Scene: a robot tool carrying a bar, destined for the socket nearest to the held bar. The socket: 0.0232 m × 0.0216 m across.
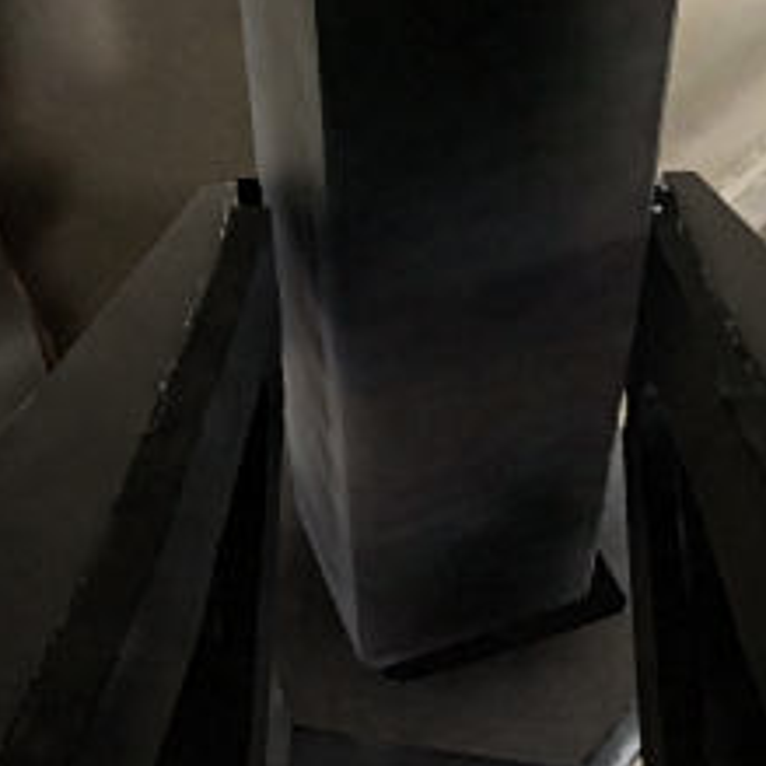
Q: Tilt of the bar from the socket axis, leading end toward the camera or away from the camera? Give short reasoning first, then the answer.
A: If it were straight, the bar would be seen about 33° from end-on
It's seen about 31° from end-on
Its back end leans 33 - 31 = 2° toward the camera, so its leading end points away from the camera
Final answer: away

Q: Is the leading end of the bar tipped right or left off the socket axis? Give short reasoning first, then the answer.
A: Leading end at (440, 547)
50 mm back along its center line: (445, 141)
If it were straight, that would be at (524, 133)
The difference has a component of 75.1 px left
At about 15.45 px/mm, that's 75.1 / 15.45 = 4.9 mm
Its back end leans asin(4.9 / 50) = 6° that way, so its leading end points right
Final answer: right

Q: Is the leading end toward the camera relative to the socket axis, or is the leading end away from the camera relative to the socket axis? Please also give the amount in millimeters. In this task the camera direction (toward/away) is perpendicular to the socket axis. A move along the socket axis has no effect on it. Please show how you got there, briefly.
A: Leading end at (440, 547), socket at (467, 553)
Gap along the axis ≈ 1.7 mm
Pushed straight in, it lands at (438, 556)
Its miss has a component of 9.0 px toward the camera
Scale that way ≈ 9.02 px/mm
Offset = 9.0 / 9.02 = 1.0 mm
Final answer: toward, 1.0 mm

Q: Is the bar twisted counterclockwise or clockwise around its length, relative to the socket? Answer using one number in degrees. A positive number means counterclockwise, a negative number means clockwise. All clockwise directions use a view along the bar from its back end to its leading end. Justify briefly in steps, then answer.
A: Across its leading end, its midline runs from (327, 582) to (548, 510)
Matched to the socket, that would run from (327, 583) to (548, 509)
So it's rolled about 1° clockwise
Final answer: -1

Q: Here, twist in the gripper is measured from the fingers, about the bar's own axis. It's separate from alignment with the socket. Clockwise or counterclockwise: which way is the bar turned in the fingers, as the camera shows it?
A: counterclockwise

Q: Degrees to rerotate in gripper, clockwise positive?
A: +21°

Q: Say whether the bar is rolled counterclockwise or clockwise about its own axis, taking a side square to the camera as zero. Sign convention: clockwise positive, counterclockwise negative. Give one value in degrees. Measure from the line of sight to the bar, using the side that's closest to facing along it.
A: -22

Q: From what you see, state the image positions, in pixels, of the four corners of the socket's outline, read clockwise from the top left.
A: (307, 493), (533, 434), (633, 608), (389, 687)

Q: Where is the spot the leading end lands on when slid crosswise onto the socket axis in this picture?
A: (469, 544)
